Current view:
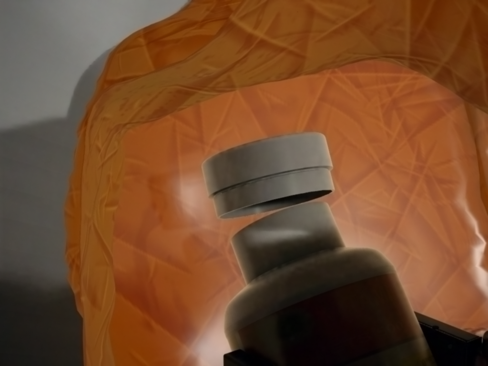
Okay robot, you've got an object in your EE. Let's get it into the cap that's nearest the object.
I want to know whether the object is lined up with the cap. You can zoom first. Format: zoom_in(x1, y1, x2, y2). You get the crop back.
zoom_in(150, 120, 390, 360)
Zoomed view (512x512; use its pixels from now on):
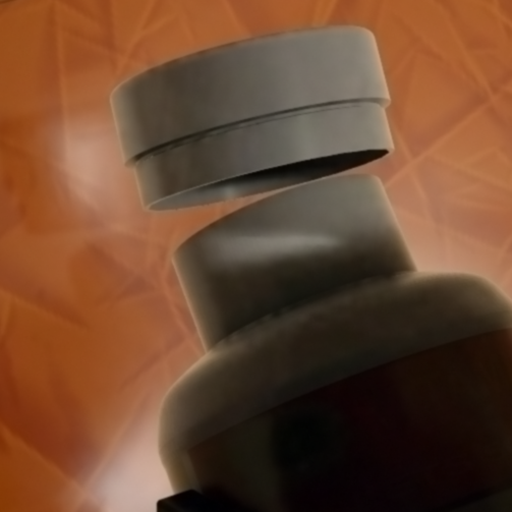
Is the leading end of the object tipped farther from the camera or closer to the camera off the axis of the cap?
farther
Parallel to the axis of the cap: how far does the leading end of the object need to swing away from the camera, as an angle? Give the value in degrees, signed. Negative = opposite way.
-10
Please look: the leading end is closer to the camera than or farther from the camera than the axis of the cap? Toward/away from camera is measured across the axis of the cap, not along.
farther
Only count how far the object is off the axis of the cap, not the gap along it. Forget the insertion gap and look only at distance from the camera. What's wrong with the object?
Too far from the camera.
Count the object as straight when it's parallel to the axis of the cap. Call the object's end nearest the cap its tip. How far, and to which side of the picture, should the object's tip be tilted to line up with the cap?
8° to the right
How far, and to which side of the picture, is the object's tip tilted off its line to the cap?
8° to the left
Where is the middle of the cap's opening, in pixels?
(268, 180)
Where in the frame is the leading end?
(276, 222)
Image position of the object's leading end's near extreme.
(267, 196)
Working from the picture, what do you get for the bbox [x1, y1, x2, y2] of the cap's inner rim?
[148, 149, 388, 210]
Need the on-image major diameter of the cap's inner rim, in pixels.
246
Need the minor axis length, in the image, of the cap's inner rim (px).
23
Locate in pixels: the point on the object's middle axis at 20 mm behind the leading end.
(326, 349)
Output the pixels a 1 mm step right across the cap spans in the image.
6.9
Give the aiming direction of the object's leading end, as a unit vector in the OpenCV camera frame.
[-0.34, -0.89, 0.30]
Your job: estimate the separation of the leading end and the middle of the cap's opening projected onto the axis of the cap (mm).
5.8
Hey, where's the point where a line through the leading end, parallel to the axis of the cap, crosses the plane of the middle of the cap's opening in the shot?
(267, 184)
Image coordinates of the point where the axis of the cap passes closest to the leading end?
(278, 220)
